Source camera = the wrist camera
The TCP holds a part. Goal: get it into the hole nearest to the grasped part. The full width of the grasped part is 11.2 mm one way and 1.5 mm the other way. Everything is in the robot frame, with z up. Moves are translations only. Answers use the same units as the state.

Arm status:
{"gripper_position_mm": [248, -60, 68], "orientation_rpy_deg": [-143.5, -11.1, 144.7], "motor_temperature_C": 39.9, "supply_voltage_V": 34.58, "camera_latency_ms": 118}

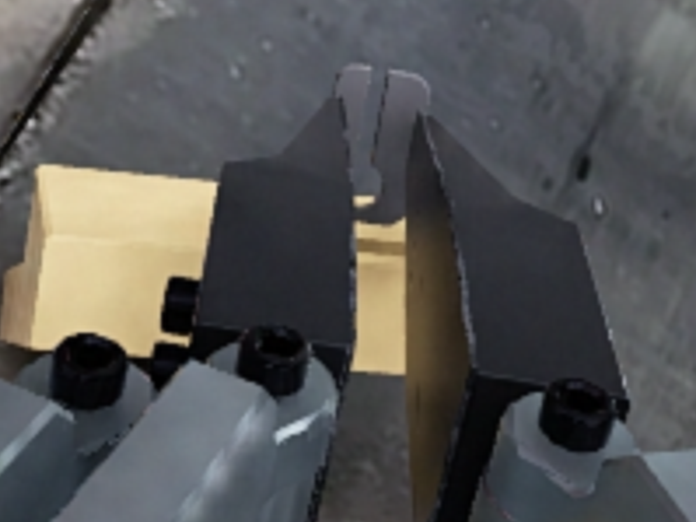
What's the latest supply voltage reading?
34.58 V
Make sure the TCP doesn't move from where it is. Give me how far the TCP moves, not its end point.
[0, 0, 0]
